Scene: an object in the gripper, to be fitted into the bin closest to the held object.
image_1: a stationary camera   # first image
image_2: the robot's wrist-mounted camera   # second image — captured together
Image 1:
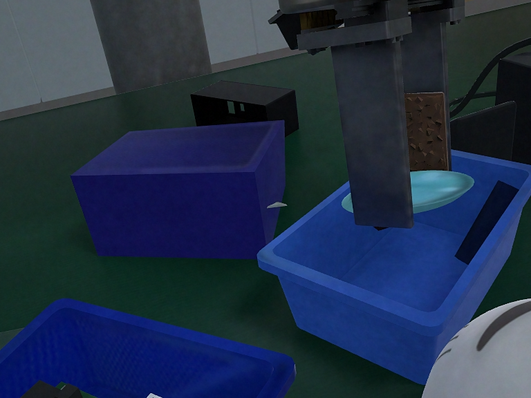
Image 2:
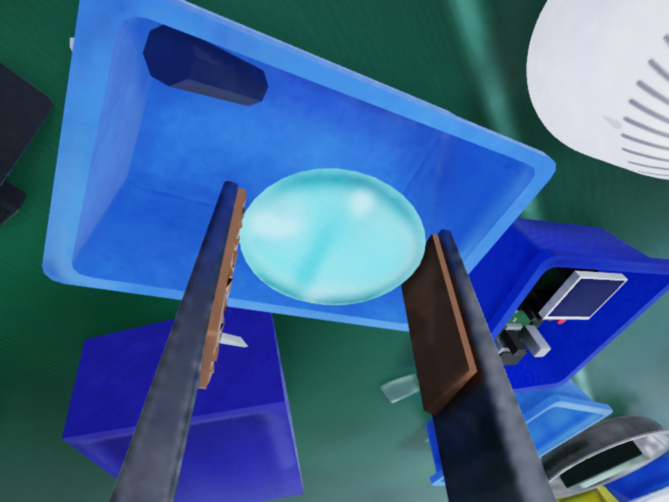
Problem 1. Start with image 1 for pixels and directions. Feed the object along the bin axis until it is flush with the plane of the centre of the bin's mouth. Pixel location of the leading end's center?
(402, 212)

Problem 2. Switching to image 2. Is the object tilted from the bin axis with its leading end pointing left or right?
right

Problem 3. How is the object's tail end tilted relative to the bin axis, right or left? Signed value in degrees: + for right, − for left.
-12

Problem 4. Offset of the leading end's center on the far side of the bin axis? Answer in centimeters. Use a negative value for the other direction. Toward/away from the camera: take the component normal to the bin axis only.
0.52

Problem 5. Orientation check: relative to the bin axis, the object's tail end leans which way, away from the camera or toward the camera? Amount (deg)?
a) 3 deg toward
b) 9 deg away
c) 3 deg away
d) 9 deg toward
c

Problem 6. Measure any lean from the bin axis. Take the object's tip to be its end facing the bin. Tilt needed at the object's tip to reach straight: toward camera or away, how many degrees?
Away, 3°

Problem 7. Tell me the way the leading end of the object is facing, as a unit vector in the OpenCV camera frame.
[-0.04, -0.74, 0.67]

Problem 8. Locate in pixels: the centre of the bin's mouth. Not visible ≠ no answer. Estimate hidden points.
(321, 218)

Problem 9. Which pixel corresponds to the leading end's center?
(331, 248)

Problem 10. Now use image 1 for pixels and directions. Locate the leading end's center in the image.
(402, 195)

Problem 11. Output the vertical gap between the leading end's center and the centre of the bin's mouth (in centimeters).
0.96

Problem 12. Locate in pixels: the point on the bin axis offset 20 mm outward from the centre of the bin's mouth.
(413, 176)

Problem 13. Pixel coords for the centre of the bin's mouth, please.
(413, 210)

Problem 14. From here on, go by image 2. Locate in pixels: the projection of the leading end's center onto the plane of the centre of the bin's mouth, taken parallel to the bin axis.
(325, 229)
